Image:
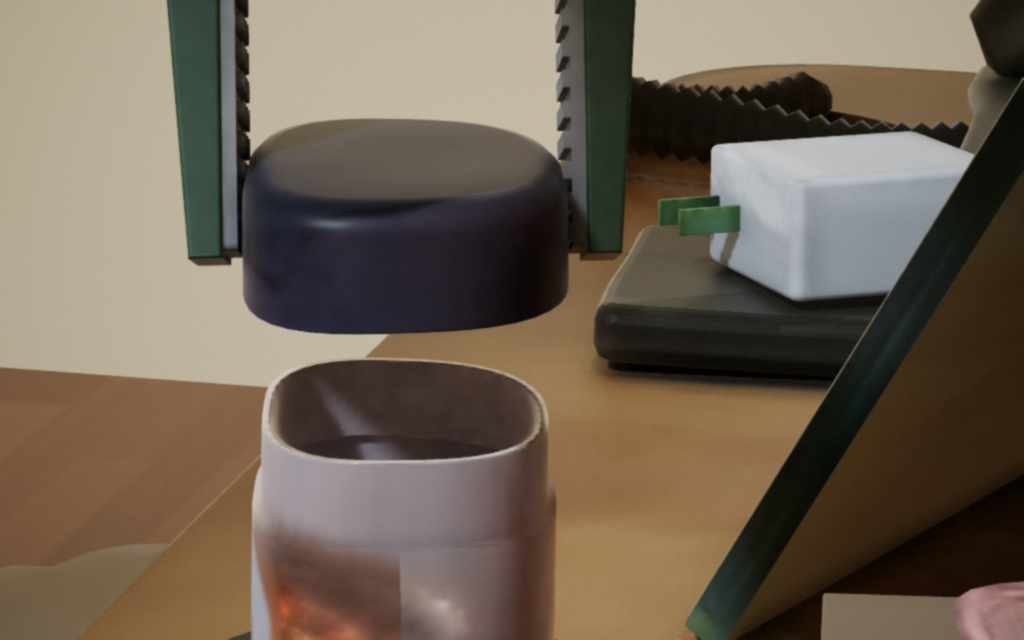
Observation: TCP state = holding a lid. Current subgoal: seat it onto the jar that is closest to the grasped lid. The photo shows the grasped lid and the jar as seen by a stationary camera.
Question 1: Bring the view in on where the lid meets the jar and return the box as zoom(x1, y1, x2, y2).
zoom(50, 20, 670, 640)
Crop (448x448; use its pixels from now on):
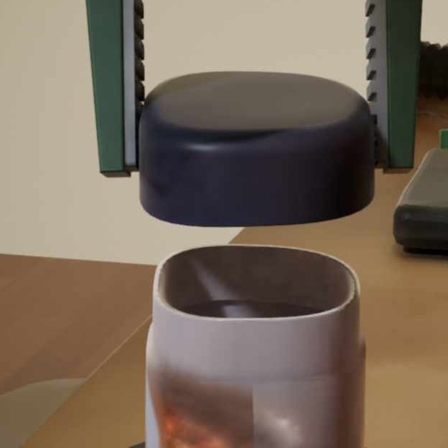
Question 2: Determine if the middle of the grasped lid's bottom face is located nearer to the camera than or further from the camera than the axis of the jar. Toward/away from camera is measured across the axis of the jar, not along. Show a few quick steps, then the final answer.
Leading end at (257, 187), jar at (257, 279)
Gap along the axis ≈ 19.8 mm
Pushed straight on, it lands at (256, 285)
Its miss has a component of 5.9 px nearer to the camera
Scale that way ≈ 1.4 px/mm
Offset = 5.9 / 1.4 = 4.2 mm
Final answer: nearer
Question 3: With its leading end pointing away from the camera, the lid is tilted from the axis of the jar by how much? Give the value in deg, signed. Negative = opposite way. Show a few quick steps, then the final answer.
If it were straight, the lid would be seen about 76° from end-on
It's seen about 76° from end-on
Its top leans 76 - 76 = 0°
Final answer: 0
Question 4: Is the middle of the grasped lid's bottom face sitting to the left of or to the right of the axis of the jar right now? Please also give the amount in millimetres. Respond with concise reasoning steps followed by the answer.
Leading end at (257, 187), jar at (257, 279)
Gap along the axis ≈ 19.8 mm
Pushed straight on, it lands at (256, 285)
Its miss has a component of 0.3 px to the left
Scale that way ≈ 5.09 px/mm
Offset = 0.3 / 5.09 = 0.1 mm
Final answer: 0.1 mm left
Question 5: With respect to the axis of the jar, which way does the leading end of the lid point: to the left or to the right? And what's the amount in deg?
0 degrees
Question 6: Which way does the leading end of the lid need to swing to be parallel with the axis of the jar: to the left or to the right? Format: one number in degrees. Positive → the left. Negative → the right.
0
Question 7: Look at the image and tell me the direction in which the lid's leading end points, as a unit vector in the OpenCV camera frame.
[-0.01, 0.97, 0.26]
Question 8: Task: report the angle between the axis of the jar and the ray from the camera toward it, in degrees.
74
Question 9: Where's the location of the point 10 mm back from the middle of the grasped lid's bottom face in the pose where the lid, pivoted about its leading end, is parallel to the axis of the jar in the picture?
(257, 137)
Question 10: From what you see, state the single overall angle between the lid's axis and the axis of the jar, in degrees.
1
